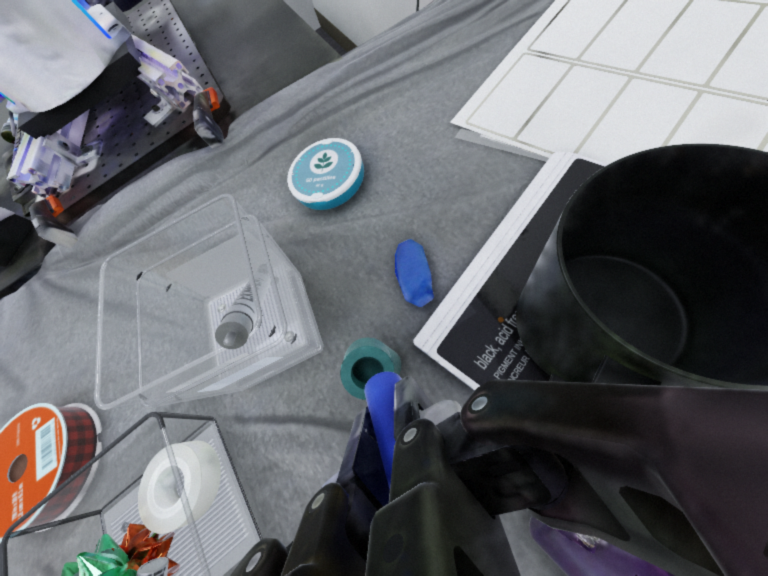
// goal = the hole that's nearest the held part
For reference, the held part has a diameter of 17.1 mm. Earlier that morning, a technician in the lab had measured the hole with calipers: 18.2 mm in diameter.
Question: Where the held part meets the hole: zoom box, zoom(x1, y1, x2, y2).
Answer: zoom(330, 330, 440, 440)
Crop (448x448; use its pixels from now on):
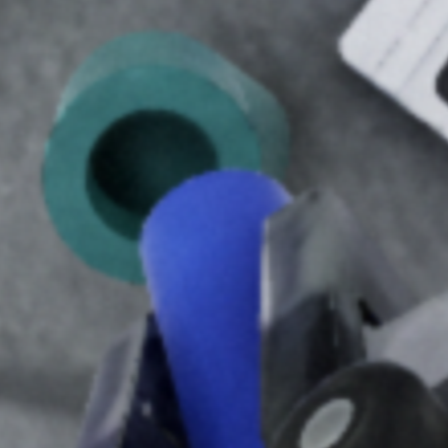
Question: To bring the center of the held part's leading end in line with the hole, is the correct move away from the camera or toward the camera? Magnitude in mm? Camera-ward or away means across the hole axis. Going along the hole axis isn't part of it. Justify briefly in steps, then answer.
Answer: Leading end at [219, 233], hole at [153, 176]
Gap along the axis ≈ 34.3 mm
Pushed straight in, it lands at [205, 144]
Its miss has a component of 27.6 px toward the camera
Scale that way ≈ 7.4 px/mm
Offset = 27.6 / 7.4 = 3.7 mm
Final answer: Away, 3.7 mm
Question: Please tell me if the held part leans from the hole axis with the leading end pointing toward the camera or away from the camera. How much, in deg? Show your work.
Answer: If it were straight, the held part would be seen about 20° from end-on
It's seen about 43° from end-on
Its back end leans 43 - 20 = 23° away from the camera, so its leading end points toward the camera
Final answer: Toward, 23 degrees
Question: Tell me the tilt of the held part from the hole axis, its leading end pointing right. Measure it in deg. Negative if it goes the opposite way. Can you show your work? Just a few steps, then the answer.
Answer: Leading end at [219, 233]
10 mm back along its center line: [242, 303]
If it were straight, that would be at [224, 269]
The difference has a component of 15.1 px right
At about 10.22 px/mm, that's 15.1 / 10.22 = 1.5 mm
Its back end leans asin(1.5 / 10) = 9° that way, so its leading end points left
Final answer: -9
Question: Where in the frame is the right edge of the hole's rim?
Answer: [220, 170]
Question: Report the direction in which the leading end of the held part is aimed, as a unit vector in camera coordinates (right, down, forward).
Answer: [-0.22, -0.38, 0.90]
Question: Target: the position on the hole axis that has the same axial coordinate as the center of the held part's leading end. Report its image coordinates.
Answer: [152, 274]
